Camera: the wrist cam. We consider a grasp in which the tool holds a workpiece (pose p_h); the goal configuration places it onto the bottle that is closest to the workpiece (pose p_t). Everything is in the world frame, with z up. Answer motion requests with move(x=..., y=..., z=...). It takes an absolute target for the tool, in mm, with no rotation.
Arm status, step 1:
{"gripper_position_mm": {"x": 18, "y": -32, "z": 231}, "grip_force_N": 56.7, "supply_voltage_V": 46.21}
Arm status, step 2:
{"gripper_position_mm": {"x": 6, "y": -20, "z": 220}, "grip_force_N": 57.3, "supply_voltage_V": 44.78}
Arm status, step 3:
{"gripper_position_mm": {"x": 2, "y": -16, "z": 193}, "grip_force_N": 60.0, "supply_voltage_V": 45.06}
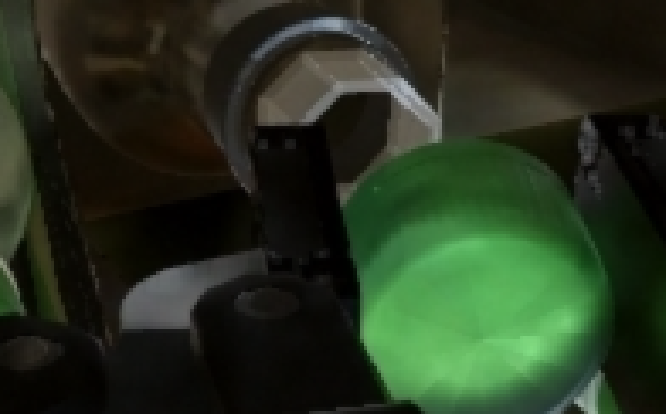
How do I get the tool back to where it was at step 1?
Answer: move(x=18, y=-32, z=231)
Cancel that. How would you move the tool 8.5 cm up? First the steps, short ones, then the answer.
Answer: Now at {"x": 2, "y": -16, "z": 193}
Move by {"x": 0, "y": 0, "z": 85}
x: 2 + 0 = 2
y: -16 + 0 = -16
z: 193 + 85 = 278
Answer: move(x=2, y=-16, z=278)
